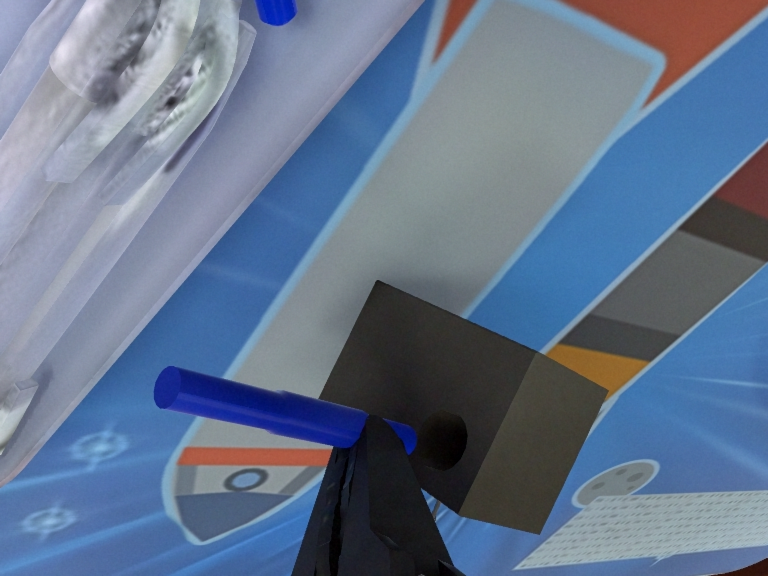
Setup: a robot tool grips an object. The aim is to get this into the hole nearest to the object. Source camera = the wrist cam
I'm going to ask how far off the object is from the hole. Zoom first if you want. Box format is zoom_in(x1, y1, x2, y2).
zoom_in(260, 320, 500, 560)
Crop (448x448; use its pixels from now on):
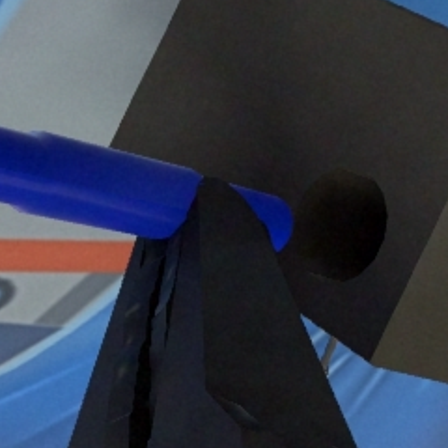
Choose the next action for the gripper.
Tilt the object's rear end 3 degrees up in the image and 3 degrees away from the camera, pivoting on its leading end. Shift the object 2 mm up in the image. Then guide it straight in.
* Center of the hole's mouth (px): (339, 224)
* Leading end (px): (275, 226)
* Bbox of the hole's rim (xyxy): [292, 167, 387, 283]
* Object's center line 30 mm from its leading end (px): (70, 180)
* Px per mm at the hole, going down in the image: 9.3
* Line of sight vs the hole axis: 38 degrees
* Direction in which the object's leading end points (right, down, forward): [0.63, 0.28, 0.73]
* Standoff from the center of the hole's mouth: 10 mm
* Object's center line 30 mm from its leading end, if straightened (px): (65, 158)
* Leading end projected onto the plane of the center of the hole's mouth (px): (335, 245)
